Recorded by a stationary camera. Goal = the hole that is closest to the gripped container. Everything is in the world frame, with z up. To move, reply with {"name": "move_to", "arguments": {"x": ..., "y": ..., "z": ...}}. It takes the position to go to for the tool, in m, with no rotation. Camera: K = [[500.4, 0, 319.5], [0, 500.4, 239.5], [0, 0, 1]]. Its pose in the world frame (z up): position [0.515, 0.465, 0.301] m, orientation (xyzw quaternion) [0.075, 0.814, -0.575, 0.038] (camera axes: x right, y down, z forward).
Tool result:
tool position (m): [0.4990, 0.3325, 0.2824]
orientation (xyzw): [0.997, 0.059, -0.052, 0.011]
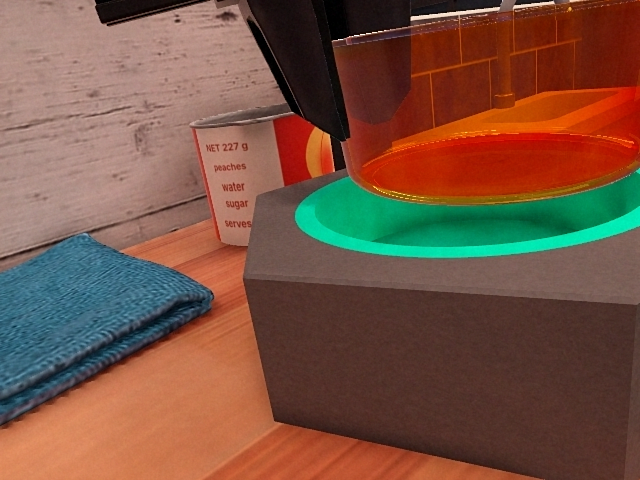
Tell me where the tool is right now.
[0.4990, 0.3325, 0.2824]

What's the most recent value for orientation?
[0.997, 0.059, -0.052, 0.011]

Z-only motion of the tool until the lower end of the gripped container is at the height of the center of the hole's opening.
{"name": "move_to", "arguments": {"x": 0.4990, "y": 0.3325, "z": 0.2792}}
